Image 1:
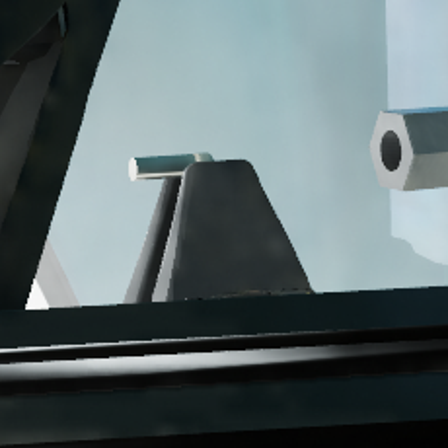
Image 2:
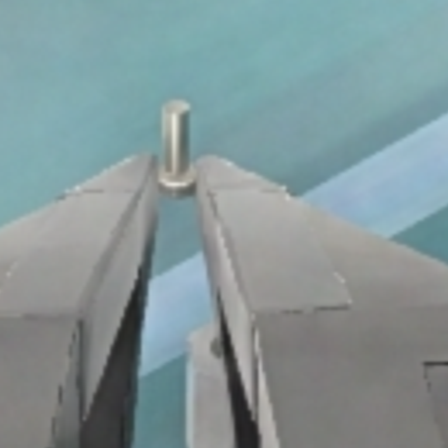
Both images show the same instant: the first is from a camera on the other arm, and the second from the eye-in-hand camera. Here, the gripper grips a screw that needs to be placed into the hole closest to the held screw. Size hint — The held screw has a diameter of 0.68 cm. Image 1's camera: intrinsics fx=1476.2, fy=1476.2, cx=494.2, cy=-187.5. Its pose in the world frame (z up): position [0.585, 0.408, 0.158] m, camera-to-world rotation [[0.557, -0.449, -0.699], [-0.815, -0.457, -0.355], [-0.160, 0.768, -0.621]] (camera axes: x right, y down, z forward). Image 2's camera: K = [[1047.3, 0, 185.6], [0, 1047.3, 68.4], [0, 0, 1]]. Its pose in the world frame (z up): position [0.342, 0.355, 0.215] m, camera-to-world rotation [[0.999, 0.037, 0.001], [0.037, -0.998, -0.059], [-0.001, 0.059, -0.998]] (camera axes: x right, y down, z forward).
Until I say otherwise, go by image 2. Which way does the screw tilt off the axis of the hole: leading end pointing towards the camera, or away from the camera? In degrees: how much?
1.2 degrees towards
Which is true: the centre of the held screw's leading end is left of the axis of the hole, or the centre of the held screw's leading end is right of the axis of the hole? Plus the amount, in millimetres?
10 mm left
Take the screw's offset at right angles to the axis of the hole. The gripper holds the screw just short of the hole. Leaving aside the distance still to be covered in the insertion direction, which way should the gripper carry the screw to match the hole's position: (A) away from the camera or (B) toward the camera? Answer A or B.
B
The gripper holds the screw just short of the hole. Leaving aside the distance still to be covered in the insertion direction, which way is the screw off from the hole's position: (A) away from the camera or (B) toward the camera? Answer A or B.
A
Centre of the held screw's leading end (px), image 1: (209, 171)
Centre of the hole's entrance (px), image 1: (390, 150)
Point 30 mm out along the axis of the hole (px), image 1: (245, 163)
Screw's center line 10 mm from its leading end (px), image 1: (156, 175)
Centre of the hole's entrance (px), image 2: (232, 347)
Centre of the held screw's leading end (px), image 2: (177, 188)
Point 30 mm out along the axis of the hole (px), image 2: (237, 207)
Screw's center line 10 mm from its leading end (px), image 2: (176, 134)
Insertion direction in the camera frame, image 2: [-0.01, 0.87, 0.50]
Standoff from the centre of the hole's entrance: 32 mm
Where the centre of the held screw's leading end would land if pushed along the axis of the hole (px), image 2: (177, 340)
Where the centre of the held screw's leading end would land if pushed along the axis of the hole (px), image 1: (365, 157)
